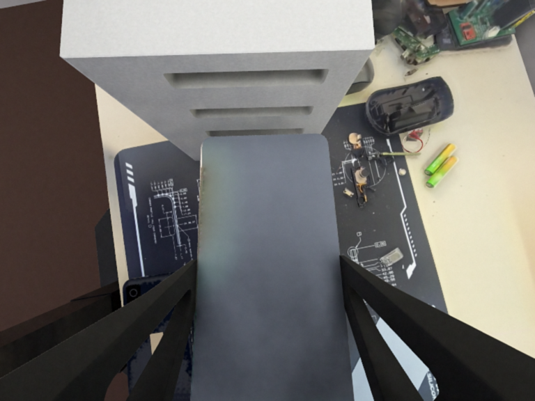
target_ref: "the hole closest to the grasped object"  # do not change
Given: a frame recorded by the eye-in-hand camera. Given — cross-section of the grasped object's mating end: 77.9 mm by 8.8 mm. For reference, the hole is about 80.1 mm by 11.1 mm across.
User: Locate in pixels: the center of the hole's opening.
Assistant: (252, 112)

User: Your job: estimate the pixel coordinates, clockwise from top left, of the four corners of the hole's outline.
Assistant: (188, 109), (314, 105), (310, 115), (195, 118)

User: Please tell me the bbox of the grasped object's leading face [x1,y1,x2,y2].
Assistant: [206, 132, 321, 142]

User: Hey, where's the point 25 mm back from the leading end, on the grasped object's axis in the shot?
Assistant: (265, 175)

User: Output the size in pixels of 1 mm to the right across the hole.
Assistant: 1.5

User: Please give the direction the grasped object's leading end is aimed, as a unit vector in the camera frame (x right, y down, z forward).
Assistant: [-0.03, -0.98, 0.20]

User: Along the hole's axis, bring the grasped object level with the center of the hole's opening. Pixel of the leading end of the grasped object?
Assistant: (263, 108)

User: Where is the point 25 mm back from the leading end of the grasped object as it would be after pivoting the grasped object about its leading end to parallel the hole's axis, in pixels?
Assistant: (265, 176)

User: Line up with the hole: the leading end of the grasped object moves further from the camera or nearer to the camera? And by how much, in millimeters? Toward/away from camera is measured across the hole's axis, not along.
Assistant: Further, 4 mm

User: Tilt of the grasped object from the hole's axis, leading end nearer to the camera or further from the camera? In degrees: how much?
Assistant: Further, 7°

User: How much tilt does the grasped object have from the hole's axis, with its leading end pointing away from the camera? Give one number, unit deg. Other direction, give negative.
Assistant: +7
